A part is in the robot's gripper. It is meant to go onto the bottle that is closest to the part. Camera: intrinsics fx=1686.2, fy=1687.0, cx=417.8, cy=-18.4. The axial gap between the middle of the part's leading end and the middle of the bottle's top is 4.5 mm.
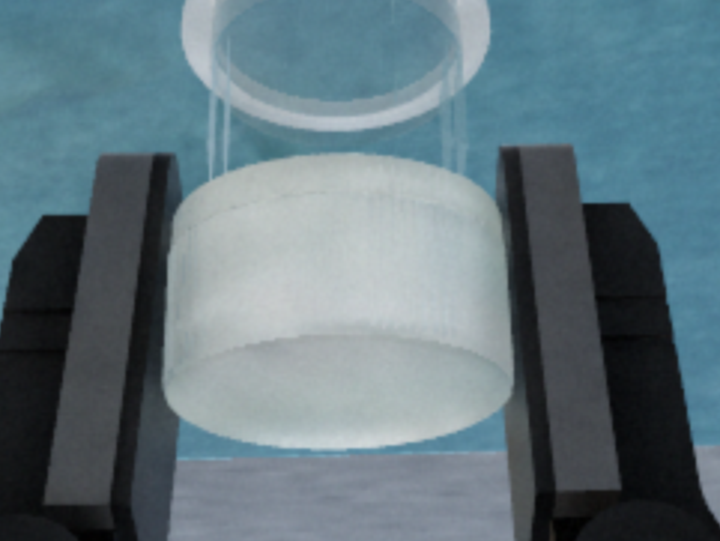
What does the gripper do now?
Tilt the part's rear end 10 deg to the near side, pivoting on its leading end. Move the part 1.8 mm to the near side. Then guide it straight on.
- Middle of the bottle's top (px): (337, 175)
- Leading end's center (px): (337, 225)
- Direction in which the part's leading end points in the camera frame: [-0.03, -0.84, 0.53]
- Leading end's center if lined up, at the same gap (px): (337, 214)
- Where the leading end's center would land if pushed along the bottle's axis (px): (337, 186)
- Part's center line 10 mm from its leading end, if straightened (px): (338, 318)
